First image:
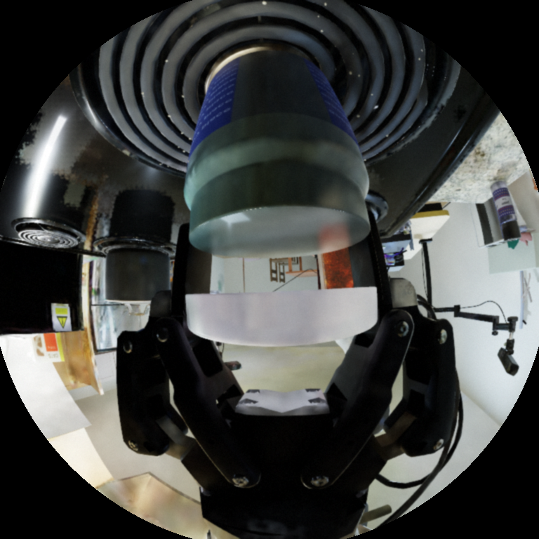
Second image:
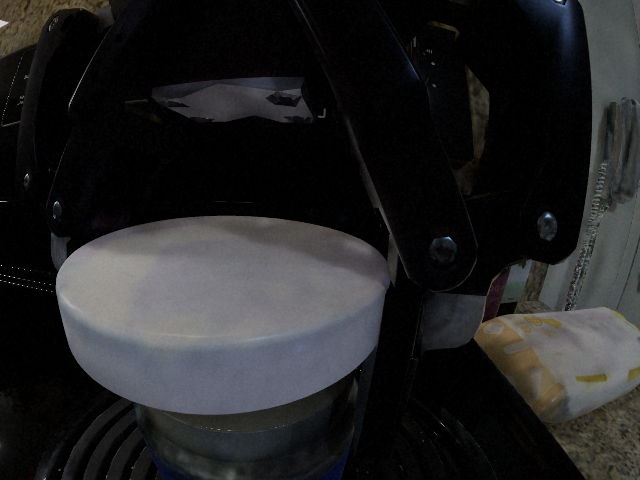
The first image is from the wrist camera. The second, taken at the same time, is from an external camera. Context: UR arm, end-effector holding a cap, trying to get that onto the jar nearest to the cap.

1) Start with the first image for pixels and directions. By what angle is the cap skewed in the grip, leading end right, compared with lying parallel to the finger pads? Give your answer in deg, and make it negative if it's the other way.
+1

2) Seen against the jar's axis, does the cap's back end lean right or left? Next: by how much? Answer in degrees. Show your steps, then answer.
Leading end at (280, 292)
10 mm back along its center line: (281, 319)
If it were straight, that would be at (281, 319)
The difference has a component of 0.5 px left
At about 2.77 px/mm, that's 0.5 / 2.77 = 0.2 mm
Its back end leans asin(0.2 / 10) = 1° that way, so its leading end points right
Final answer: 1° left

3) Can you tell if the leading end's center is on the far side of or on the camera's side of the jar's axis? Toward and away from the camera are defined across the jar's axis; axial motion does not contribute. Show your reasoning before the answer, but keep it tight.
The first image: leading end at (280, 292), jar at (279, 243)
The second image: leading end at (223, 298), jar at (242, 340)
Let g be the gap along the axis, d the offset away from the first image's camera, and s the offset to the right in the first image
s ≈ -0.5 mm
In the first image it looks 17.3 mm out along the axis: 0.97 g + 0.24 d = 17.3
In the second image it looks 9.0 mm out along the axis: 0.81 g - 0.54 d - 0.25 s = 9.0
Solving: g = 16.0 mm, d = 7.5 mm
Final answer: far side

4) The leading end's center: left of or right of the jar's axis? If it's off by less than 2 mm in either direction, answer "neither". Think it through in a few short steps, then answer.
Leading end at (280, 292), jar at (279, 243)
Gap along the axis ≈ 16.0 mm
Pushed straight on, it lands at (278, 248)
Its miss has a component of 1.3 px left
Scale that way ≈ 2.86 px/mm
Offset = 1.3 / 2.86 = 0.5 mm
Final answer: neither

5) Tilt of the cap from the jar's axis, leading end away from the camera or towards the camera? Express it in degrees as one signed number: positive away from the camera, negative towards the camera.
+1
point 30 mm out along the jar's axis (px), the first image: (283, 335)
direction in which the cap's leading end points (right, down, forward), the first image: [-0.02, -0.99, 0.13]
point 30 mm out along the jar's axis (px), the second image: (239, 226)
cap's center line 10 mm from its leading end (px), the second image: (221, 253)
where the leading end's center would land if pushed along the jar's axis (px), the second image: (228, 356)
